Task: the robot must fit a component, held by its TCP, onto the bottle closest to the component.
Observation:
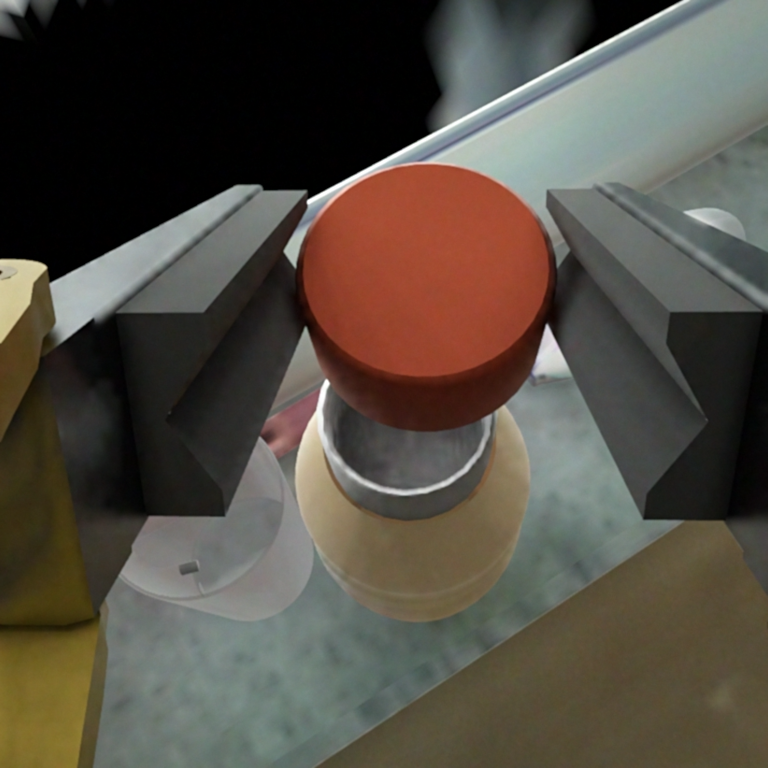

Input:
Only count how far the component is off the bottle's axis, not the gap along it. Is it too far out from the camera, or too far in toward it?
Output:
Too far out from the camera, 7.4 mm.
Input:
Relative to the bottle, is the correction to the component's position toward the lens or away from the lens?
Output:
Toward the lens
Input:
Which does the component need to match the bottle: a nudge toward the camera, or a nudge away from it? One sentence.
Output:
It needs a nudge toward the camera.
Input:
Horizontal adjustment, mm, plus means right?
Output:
-4.2 mm
